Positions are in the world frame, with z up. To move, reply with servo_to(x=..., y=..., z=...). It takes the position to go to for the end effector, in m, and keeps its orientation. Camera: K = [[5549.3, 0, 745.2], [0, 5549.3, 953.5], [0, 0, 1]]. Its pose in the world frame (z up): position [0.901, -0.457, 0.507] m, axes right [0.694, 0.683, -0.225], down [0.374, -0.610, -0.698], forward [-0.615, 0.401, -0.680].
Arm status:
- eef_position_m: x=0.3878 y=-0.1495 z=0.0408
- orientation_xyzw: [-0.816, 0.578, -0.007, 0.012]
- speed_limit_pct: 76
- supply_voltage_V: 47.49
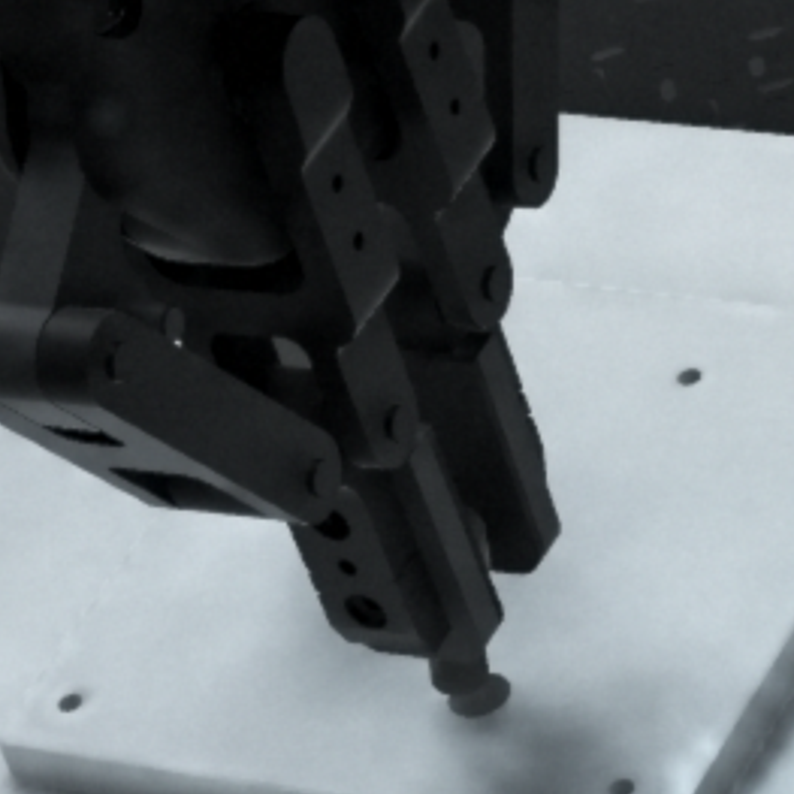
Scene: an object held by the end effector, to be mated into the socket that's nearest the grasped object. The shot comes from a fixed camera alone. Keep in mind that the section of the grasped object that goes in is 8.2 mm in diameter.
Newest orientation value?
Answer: [-0.816, 0.578, -0.007, 0.012]
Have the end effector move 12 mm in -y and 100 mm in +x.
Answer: servo_to(x=0.4878, y=-0.1615, z=0.0408)
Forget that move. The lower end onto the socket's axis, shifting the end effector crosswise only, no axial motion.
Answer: servo_to(x=0.3896, y=-0.1486, z=0.0408)
